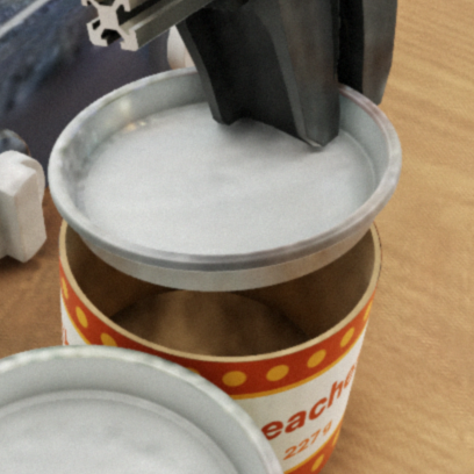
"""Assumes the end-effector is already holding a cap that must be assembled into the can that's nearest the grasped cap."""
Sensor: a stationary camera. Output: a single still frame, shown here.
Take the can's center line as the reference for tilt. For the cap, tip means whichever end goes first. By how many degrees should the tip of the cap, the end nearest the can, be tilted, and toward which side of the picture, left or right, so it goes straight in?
7° to the left

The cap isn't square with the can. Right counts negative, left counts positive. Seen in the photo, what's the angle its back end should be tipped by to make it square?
-7°

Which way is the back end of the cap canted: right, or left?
It's canted left.

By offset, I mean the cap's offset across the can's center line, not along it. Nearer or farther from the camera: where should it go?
farther

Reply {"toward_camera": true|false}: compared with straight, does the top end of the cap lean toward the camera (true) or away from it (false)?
{"toward_camera": false}

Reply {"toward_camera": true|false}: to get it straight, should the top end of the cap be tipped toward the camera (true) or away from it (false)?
{"toward_camera": true}
